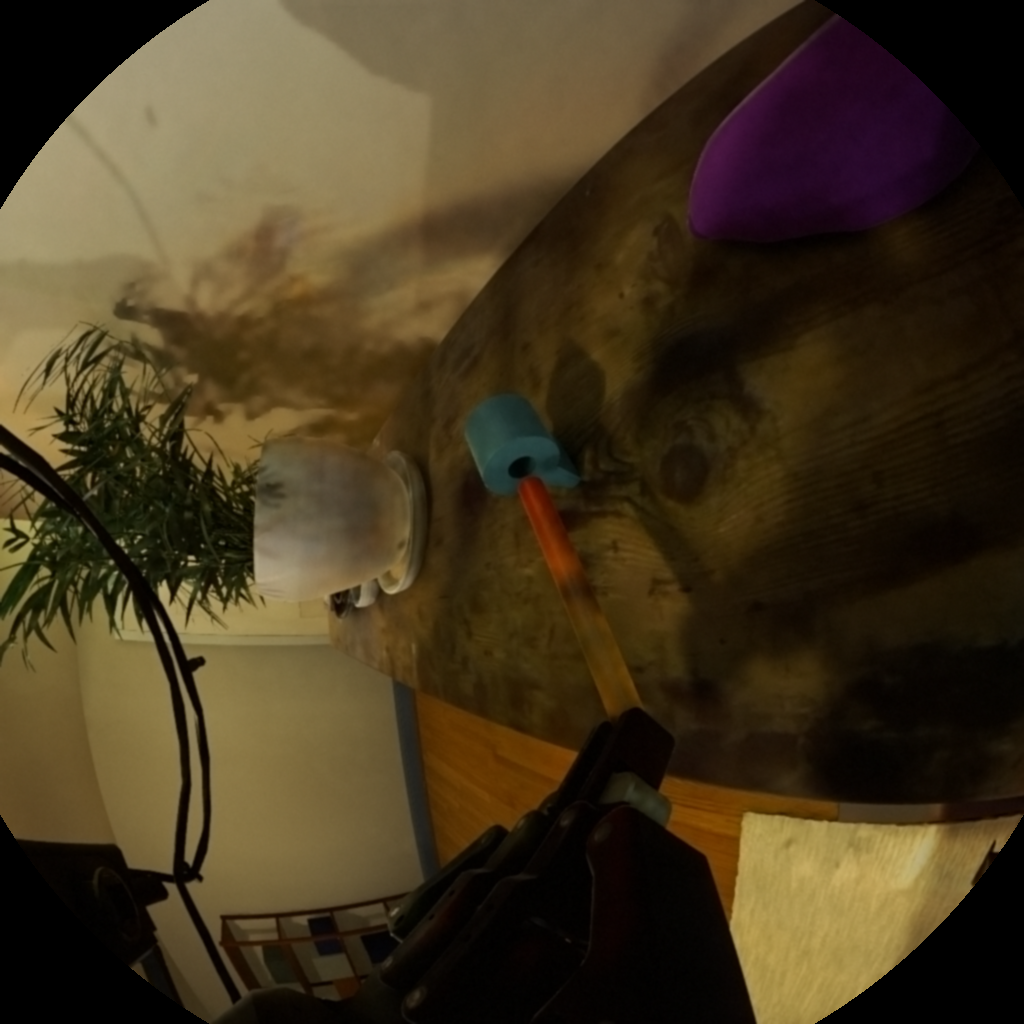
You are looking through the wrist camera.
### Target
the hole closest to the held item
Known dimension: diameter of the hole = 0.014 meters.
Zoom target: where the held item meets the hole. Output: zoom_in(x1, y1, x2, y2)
zoom_in(480, 410, 630, 560)
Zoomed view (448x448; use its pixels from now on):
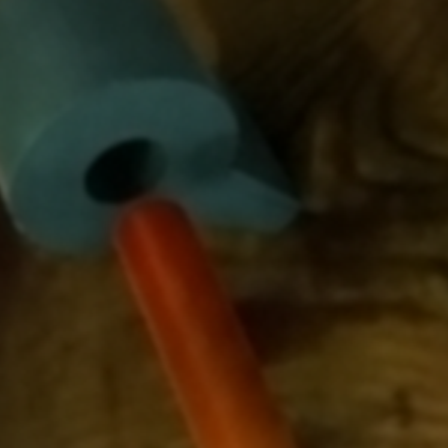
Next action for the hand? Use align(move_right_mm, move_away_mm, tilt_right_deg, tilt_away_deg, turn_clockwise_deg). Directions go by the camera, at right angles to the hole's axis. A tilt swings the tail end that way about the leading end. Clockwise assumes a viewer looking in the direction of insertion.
align(0.3, -3.2, 2, 2, 0)
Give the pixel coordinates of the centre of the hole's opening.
(126, 171)
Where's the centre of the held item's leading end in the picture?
(147, 216)
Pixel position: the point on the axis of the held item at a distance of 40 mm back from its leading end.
(239, 431)
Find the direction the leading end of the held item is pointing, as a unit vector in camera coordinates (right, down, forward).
[-0.29, -0.76, 0.59]
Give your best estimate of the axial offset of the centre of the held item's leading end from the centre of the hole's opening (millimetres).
7.1 mm
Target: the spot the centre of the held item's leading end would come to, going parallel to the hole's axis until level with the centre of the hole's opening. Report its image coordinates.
(130, 184)
